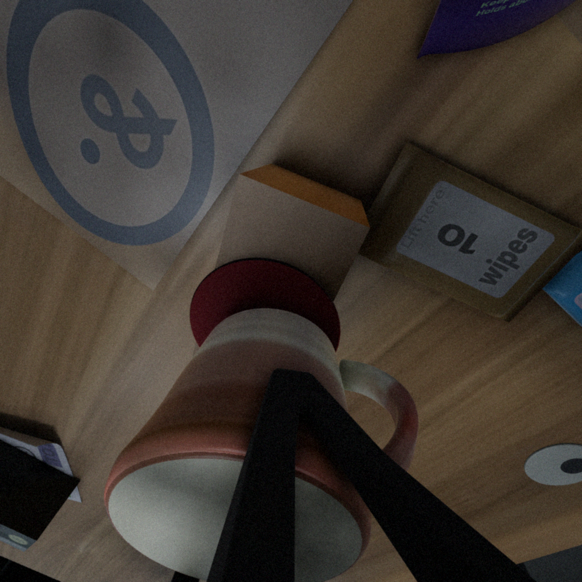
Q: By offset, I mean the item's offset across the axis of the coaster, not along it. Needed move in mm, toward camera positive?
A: 9 mm
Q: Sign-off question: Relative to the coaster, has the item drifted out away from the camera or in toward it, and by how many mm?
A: Out away from the camera, 9 mm
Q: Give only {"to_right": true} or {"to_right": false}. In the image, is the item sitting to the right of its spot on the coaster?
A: {"to_right": true}
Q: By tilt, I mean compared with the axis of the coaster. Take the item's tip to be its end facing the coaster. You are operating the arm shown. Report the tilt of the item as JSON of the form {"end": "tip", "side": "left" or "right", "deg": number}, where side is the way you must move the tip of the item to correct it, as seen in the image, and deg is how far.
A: {"end": "tip", "side": "right", "deg": 3.0}
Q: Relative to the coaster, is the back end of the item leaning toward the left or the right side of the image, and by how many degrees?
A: Toward the right side, 3.0 degrees
